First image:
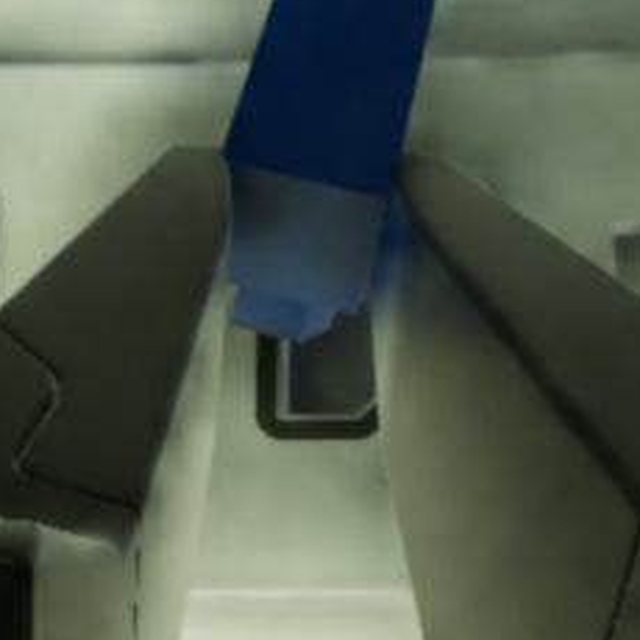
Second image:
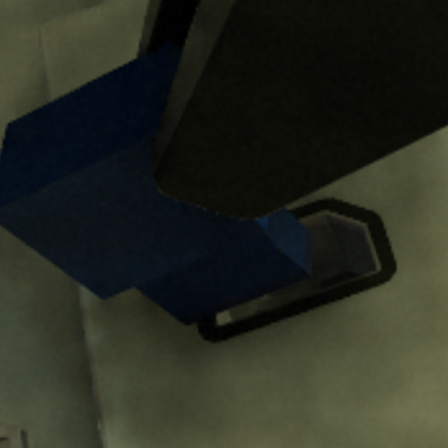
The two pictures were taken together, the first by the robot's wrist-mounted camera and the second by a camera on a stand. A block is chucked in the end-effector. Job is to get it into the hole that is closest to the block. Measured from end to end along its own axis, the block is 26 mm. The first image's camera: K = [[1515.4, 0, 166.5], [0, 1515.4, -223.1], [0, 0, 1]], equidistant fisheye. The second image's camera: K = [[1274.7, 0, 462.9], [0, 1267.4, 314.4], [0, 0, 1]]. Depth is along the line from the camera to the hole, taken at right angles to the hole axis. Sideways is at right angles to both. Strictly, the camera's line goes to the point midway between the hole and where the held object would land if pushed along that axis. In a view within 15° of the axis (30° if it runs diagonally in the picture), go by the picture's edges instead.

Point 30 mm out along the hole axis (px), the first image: (337, 220)
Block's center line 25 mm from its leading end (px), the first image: (334, 77)
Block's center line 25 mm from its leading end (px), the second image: (87, 135)
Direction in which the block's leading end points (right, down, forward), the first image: [-0.03, 0.77, 0.64]
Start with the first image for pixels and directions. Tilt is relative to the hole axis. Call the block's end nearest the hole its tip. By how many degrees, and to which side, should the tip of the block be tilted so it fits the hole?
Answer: 8° to the right
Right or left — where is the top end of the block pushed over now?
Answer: It is pushed over to the right.
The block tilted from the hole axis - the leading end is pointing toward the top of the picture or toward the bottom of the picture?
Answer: Down
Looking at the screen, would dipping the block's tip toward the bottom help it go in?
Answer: No
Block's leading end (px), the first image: (300, 257)
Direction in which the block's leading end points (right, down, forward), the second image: [0.49, 0.50, 0.71]
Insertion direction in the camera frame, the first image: [0.12, 0.53, 0.84]
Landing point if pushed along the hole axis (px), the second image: (262, 296)
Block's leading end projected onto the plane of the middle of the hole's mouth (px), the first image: (302, 270)
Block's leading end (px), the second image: (249, 273)
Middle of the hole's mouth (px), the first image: (340, 310)
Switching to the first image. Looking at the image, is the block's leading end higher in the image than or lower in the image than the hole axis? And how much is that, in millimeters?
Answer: Higher, 3.9 mm
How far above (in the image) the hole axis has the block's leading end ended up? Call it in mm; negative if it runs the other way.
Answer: 3.9
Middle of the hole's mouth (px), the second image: (287, 262)
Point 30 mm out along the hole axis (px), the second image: (195, 81)
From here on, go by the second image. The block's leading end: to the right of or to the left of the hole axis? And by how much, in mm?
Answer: Left, 4.3 mm
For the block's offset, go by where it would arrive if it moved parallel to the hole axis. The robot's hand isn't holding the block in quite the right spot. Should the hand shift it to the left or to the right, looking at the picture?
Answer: It should shift it to the right.
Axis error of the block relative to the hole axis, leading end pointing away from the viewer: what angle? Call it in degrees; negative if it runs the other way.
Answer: -11
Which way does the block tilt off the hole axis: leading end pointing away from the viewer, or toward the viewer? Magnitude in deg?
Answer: Toward, 11 degrees
